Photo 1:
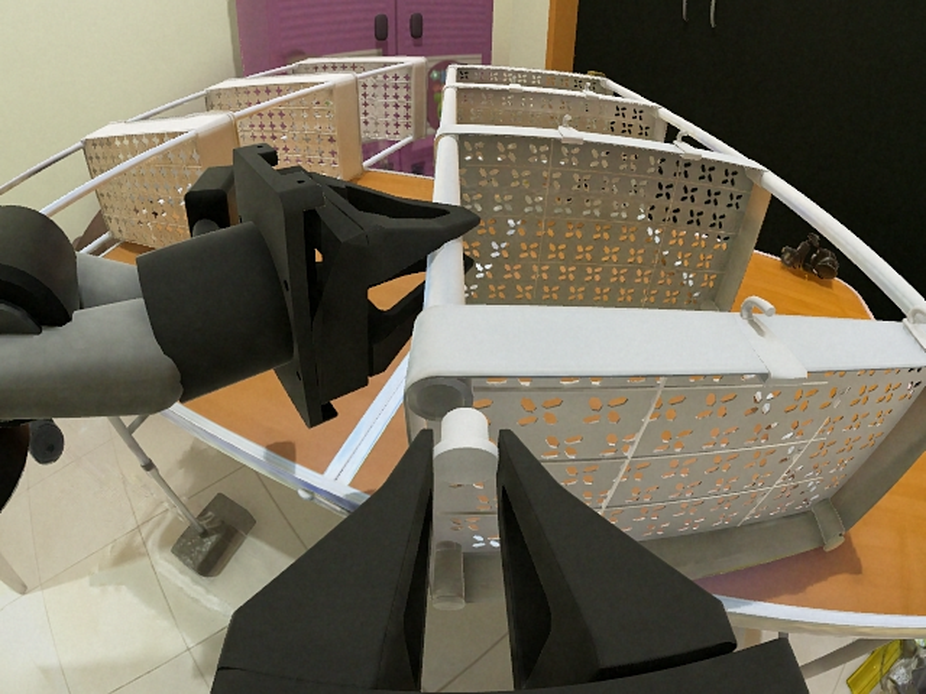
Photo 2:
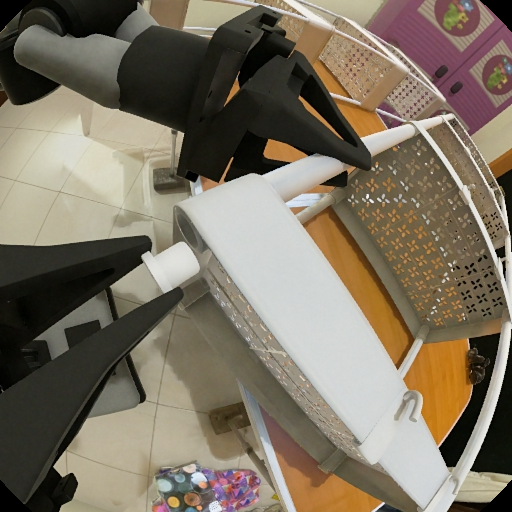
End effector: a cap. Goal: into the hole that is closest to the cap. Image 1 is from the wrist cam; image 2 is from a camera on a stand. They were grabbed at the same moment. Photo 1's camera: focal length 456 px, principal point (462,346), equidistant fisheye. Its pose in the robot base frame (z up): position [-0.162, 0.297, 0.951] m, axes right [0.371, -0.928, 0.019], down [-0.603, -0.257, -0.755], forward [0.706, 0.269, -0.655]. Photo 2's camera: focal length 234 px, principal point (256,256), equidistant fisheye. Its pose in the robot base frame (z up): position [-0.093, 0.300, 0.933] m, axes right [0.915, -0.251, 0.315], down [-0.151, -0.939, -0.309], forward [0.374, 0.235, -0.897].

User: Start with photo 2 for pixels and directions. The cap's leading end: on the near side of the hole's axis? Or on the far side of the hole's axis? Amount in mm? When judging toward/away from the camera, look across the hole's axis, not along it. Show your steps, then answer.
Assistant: Photo 2: leading end at (190,255), hole at (187,231)
Photo 1: leading end at (464,421), hole at (439,401)
Let g be the gap along the axis, d the offset away from photo 2's camera, and s the offset downward in photo 2
s ≈ 8.3 mm
In photo 2 it looks 3.2 mm out along the axis: 0.97 g + 0.25 d - 0.01 s = 3.2
In photo 1 it looks 5.5 mm out along the axis: 0.74 g + 0.65 d + 0.17 s = 5.5
Solving: g = 2.5 mm, d = 3.4 mm
So: far side, 3.4 mm
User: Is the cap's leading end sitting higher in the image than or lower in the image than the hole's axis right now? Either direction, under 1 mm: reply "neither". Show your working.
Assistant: Leading end at (190,255), hole at (187,231)
Gap along the axis ≈ 2.6 mm
Pushed straight in, it lands at (196,252)
Its miss has a component of 22.9 px toward the bottom of the picture
Scale that way ≈ 2.78 px/mm
Offset = 22.9 / 2.78 = 8.2 mm
So: lower
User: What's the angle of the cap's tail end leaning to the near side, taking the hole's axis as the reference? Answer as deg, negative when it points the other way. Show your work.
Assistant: If it were straight, the cap would be seen about 78° from end-on
It's seen about 78° from end-on
Its tail end leans 78 - 78 = 0°
So: 0
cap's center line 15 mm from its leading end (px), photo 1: (465,464)
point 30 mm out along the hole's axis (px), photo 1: (437,494)
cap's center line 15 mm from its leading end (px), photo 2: (155,277)
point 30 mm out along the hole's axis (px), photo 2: (113,275)
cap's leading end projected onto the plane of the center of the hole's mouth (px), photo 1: (464,414)
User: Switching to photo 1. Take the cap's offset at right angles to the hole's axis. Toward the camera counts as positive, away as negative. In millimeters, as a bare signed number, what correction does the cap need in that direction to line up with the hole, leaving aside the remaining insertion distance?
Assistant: 5.5
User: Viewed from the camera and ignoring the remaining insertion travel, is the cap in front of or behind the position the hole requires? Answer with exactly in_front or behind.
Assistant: behind
